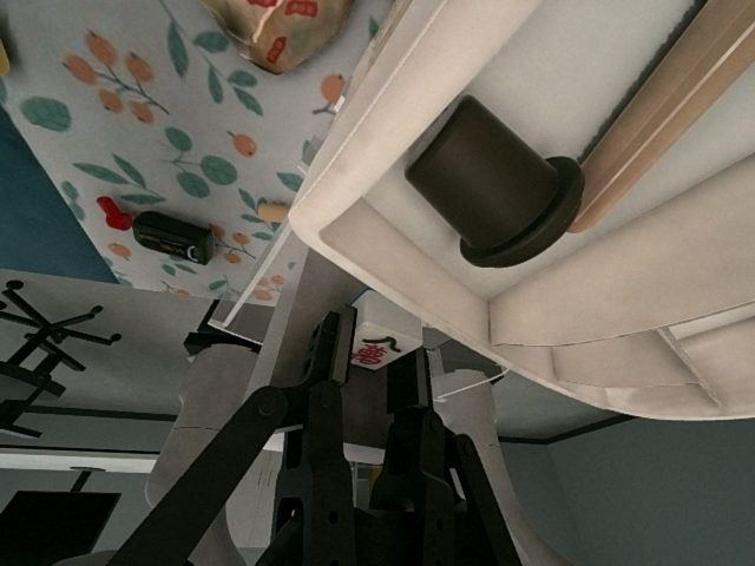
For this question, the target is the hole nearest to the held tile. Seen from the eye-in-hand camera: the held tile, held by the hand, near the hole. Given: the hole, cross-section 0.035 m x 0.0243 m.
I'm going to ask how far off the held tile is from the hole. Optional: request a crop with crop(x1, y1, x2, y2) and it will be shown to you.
crop(310, 250, 470, 410)
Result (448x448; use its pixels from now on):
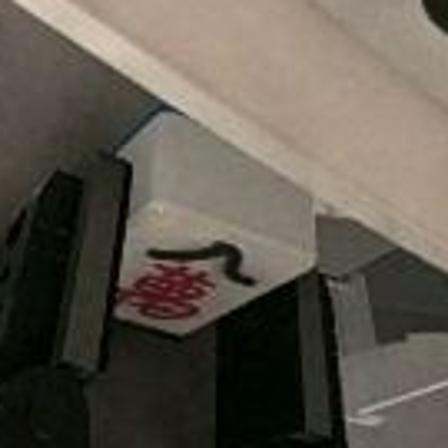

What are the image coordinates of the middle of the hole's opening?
x=118, y=267

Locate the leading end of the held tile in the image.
x=120, y=268

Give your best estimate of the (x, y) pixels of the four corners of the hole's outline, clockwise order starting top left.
x=53, y=189, x=185, y=244, x=183, y=345, x=35, y=296

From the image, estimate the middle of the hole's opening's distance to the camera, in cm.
15.5 cm

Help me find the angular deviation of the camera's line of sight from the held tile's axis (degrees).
35°

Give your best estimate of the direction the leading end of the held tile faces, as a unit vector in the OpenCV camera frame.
[-0.54, 0.51, 0.67]

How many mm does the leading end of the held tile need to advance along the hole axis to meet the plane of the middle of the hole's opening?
2.2 mm

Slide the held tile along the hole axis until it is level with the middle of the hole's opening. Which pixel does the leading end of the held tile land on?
x=114, y=272

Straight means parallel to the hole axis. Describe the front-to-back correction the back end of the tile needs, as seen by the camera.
Leaning away from the camera

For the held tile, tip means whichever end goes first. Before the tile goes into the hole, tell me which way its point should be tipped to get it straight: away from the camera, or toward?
Toward

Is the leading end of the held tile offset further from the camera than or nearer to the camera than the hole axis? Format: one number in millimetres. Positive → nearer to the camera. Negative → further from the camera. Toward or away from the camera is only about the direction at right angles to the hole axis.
+1.5

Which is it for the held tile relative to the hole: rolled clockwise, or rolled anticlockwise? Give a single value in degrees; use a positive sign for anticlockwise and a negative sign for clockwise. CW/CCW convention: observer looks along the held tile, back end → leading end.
0

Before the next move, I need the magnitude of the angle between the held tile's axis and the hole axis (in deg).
7°
